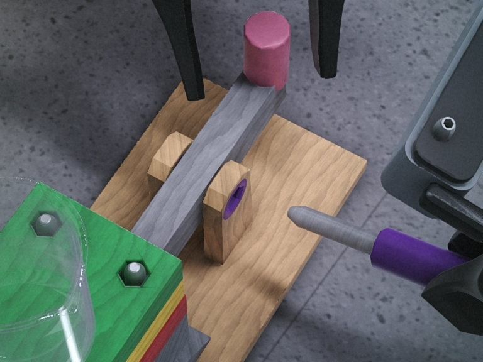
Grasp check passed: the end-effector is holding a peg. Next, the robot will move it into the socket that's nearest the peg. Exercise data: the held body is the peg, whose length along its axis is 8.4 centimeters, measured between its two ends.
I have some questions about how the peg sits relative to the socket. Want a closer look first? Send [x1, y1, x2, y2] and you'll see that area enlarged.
[200, 120, 400, 320]
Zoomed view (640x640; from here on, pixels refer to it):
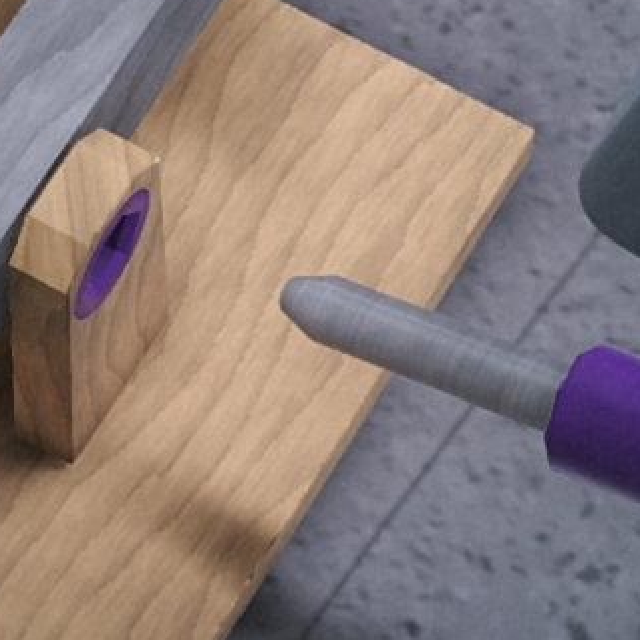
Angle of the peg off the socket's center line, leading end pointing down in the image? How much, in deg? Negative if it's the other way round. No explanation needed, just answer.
6.0
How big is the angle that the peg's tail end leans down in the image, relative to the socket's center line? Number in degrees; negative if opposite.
-6.0
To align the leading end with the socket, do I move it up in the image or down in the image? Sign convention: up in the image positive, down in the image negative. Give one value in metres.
-0.0053
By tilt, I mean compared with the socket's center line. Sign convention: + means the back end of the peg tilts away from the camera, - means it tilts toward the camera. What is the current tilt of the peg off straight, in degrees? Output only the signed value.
-9.3
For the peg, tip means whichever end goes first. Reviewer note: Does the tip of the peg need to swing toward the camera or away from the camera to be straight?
The tip needs to swing 9.3° toward the camera.
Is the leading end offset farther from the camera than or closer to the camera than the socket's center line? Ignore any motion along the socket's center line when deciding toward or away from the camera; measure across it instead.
closer
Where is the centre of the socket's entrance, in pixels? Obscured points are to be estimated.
(110, 252)
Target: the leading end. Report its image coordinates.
(286, 292)
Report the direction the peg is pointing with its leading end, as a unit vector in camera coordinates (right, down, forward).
[-0.86, -0.33, 0.39]
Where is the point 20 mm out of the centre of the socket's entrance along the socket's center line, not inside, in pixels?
(261, 332)
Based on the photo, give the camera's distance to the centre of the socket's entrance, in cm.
58.2 cm
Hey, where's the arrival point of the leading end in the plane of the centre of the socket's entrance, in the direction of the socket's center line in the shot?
(120, 205)
